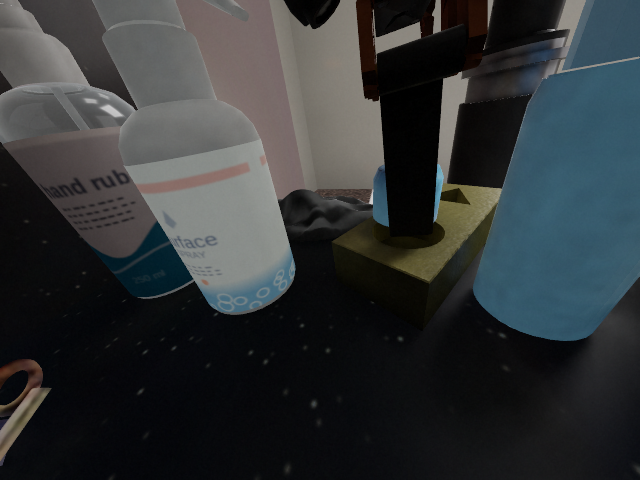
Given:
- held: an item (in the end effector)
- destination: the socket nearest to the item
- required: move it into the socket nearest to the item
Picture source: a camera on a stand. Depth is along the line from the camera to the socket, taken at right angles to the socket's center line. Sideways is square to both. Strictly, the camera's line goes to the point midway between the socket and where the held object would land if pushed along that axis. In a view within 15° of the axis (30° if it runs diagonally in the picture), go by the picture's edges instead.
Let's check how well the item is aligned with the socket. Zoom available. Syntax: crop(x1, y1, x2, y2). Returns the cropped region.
crop(340, 150, 500, 310)
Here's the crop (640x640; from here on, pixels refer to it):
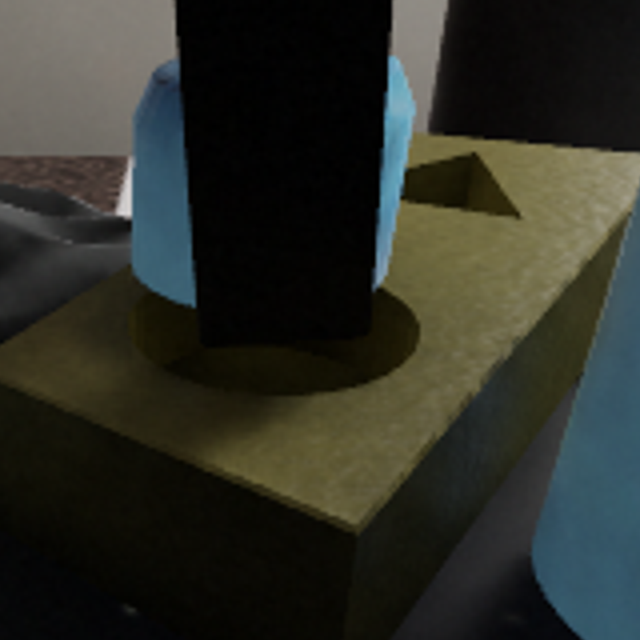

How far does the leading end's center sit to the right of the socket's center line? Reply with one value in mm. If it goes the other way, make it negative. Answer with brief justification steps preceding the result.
Leading end at [253, 258], socket at [265, 320]
Gap along the axis ≈ 4.0 mm
Pushed straight in, it lands at [251, 280]
Its miss has a component of 16.1 px left
Scale that way ≈ 6.79 px/mm
Offset = 16.1 / 6.79 = 2.4 mm
Answer: -2.4

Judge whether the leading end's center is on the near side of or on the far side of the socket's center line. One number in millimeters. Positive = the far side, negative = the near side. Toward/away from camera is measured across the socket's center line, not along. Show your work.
Leading end at [253, 258], socket at [265, 320]
Gap along the axis ≈ 4.0 mm
Pushed straight in, it lands at [251, 280]
Its miss has a component of 40.1 px to the far side
Scale that way ≈ 2.95 px/mm
Offset = 40.1 / 2.95 = 13.6 mm
Answer: +13.6
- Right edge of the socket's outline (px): [419, 326]
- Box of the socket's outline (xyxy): [128, 263, 420, 395]
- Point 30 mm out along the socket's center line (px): [278, 124]
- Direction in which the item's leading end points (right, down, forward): [0.13, 0.85, 0.52]
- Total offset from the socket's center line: 13.8 mm
